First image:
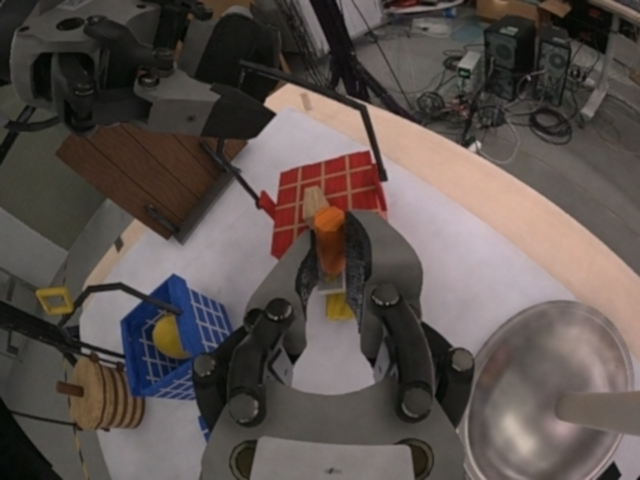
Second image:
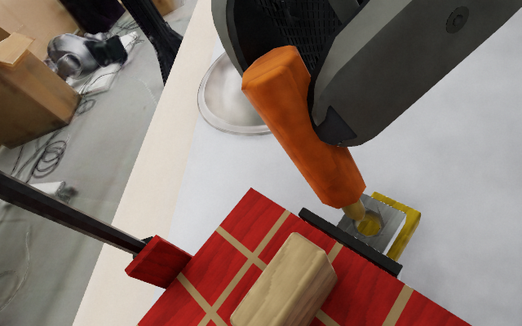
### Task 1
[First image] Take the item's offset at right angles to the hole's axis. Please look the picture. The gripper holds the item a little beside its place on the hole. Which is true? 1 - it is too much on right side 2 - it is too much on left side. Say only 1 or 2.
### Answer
1
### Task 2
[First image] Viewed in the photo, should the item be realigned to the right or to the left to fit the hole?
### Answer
Left
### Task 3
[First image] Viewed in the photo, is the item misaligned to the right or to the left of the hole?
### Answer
Right
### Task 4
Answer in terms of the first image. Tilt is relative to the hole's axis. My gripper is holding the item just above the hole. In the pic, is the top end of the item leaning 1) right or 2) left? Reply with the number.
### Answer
1
